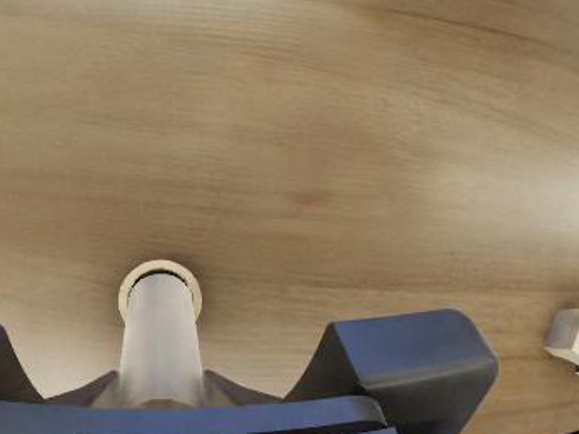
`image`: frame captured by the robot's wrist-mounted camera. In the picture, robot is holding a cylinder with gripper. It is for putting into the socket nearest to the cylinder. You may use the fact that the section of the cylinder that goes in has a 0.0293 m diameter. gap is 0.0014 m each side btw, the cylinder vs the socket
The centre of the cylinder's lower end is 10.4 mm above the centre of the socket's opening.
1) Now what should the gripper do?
Swing the cylinder's rear end 26° up in the image, pivoting on its leading end. Then slide it straight in.
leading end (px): (160,301)
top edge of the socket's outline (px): (160,267)
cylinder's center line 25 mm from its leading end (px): (160,329)
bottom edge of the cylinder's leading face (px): (160,328)
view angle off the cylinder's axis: 28°
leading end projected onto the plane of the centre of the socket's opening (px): (160,301)
